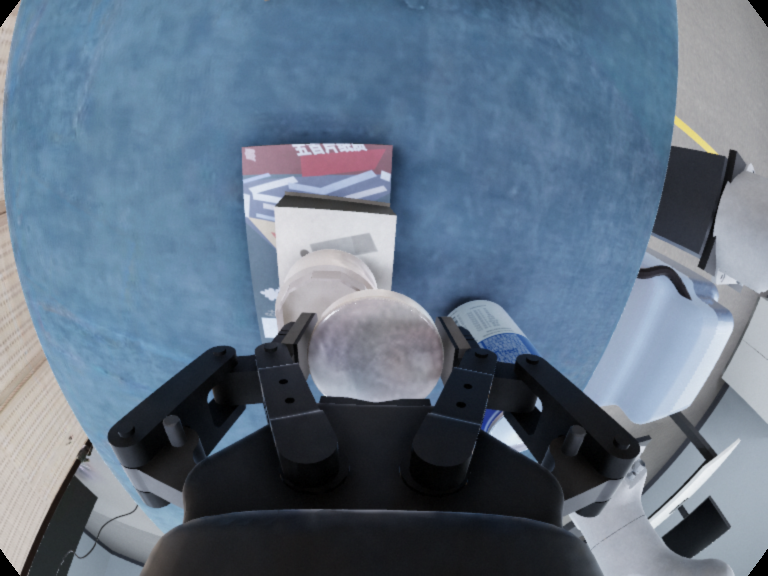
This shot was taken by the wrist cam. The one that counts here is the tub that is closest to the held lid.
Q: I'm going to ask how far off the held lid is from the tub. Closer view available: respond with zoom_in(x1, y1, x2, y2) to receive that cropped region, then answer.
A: zoom_in(210, 220, 540, 550)
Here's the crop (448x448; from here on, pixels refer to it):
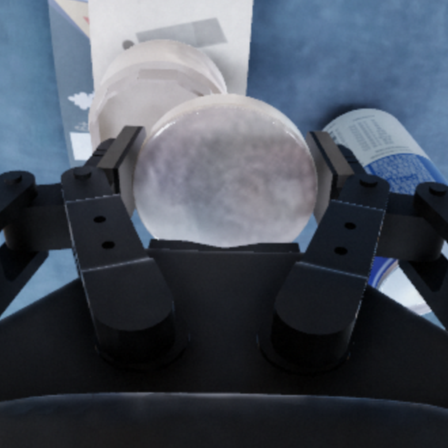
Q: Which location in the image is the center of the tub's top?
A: (158, 143)
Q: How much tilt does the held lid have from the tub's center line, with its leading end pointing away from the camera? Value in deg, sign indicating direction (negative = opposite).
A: 9
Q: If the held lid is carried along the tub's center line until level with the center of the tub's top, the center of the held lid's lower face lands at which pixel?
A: (221, 147)
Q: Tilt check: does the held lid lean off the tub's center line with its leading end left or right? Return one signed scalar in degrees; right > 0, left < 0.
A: 5
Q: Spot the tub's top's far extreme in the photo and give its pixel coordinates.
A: (161, 198)
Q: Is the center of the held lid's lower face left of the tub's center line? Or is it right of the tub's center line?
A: right
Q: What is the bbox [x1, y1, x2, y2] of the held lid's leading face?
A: [138, 92, 311, 246]
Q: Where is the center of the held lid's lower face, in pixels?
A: (224, 176)
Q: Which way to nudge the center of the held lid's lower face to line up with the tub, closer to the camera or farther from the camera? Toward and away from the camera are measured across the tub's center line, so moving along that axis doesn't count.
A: closer
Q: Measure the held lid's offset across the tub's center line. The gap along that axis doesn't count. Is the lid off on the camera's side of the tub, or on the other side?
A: the other side
